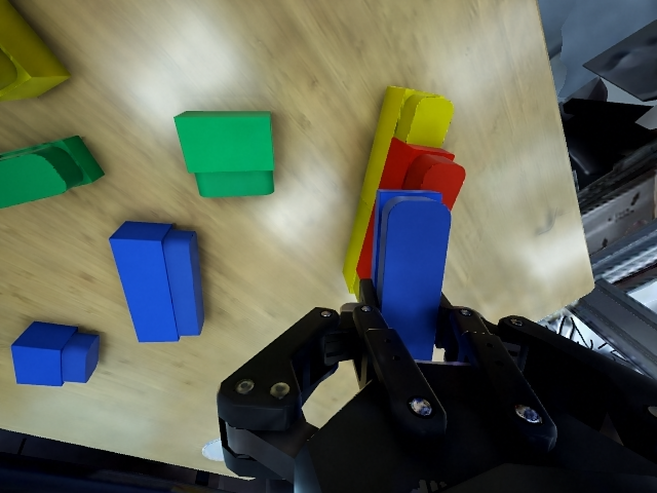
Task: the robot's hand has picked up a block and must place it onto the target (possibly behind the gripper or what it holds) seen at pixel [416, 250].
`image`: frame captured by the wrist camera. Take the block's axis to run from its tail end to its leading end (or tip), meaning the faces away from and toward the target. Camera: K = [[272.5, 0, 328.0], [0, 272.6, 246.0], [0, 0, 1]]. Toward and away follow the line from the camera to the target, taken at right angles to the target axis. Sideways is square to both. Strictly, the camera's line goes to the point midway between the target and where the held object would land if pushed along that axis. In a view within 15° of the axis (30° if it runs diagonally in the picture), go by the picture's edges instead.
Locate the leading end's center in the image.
[394, 291]
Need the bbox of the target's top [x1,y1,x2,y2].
[379, 163, 463, 312]
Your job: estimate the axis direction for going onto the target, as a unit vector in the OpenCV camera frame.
[-0.17, -0.54, 0.83]
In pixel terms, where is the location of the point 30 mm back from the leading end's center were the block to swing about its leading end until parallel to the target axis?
[415, 329]
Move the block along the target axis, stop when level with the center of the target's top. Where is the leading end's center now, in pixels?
[380, 265]
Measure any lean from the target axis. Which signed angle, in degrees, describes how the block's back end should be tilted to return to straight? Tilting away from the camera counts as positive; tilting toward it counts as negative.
+22°
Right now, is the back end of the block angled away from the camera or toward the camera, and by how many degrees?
Toward the camera, 22 degrees
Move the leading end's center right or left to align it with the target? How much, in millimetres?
right, 27 mm
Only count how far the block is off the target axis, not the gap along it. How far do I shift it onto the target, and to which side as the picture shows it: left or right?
27 mm to the right
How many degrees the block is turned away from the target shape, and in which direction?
8° counterclockwise
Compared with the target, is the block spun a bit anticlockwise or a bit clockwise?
anticlockwise
